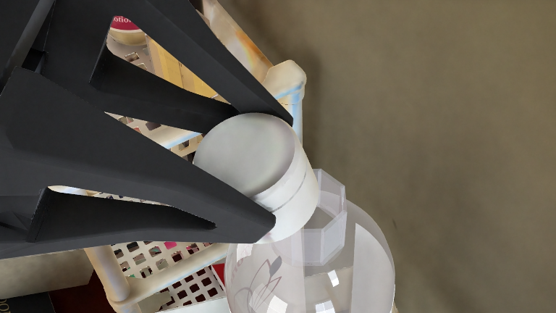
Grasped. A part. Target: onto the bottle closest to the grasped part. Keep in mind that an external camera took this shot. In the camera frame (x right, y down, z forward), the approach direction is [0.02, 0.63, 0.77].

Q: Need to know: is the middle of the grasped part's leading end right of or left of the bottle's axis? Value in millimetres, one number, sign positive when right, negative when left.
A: -12.2

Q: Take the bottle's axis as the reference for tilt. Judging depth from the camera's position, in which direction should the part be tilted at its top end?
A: Away from the camera's position

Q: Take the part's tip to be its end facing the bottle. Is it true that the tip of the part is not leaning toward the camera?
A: Yes

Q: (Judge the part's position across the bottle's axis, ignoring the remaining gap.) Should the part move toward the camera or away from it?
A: away

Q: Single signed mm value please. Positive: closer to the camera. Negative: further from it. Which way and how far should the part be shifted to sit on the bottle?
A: -3.9

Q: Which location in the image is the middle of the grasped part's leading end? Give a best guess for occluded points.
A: (267, 197)

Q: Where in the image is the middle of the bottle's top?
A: (306, 199)

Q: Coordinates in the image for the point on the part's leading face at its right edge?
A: (318, 190)

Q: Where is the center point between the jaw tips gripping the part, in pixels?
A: (276, 179)

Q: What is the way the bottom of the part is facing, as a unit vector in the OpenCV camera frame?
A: [0.25, 0.58, 0.78]

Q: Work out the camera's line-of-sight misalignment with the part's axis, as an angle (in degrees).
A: 36°

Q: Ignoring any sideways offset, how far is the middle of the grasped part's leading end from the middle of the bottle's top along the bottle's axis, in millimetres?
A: 6.7 mm

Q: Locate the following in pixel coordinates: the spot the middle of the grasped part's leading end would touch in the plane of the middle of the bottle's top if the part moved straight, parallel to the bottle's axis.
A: (268, 209)

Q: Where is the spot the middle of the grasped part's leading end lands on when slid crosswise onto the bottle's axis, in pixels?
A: (306, 186)
